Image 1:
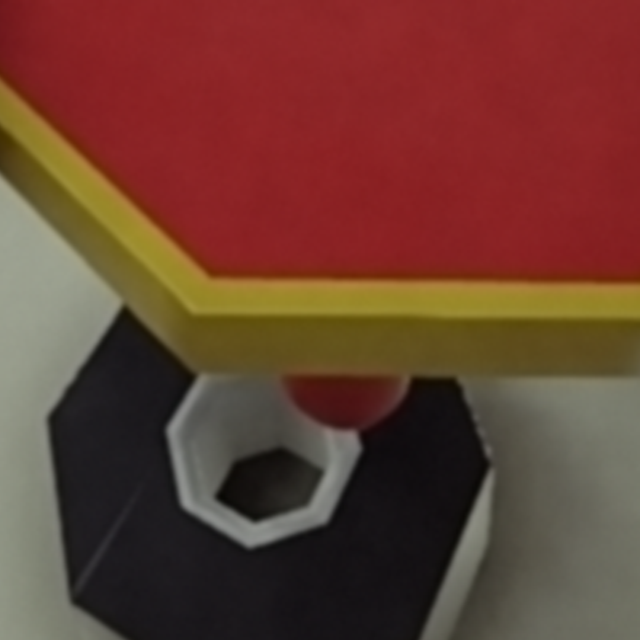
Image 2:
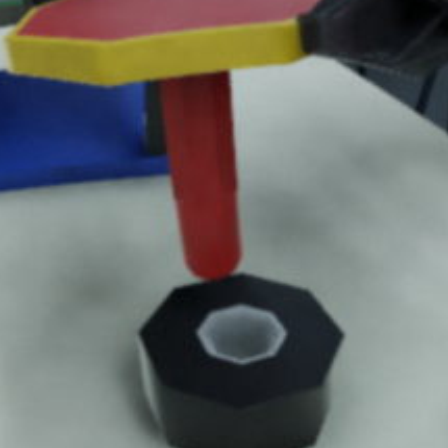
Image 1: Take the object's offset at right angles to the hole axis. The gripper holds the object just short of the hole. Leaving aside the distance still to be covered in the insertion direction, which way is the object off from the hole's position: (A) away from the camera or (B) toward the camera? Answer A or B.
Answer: B

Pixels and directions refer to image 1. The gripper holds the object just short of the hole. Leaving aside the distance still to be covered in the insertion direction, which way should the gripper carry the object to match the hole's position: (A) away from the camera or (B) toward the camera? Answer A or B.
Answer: A

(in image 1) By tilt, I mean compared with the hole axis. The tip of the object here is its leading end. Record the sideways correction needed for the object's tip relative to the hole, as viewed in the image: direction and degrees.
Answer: Right, 5.5°

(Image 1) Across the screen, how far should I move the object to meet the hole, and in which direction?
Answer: 8.5 mm to the left

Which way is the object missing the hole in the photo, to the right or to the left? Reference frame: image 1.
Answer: It's missing it to the right.

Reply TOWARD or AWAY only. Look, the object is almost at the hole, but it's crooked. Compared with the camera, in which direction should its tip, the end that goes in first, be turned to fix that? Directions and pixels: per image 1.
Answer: AWAY

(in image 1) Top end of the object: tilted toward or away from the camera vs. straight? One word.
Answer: away

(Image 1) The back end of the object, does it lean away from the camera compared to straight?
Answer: Yes
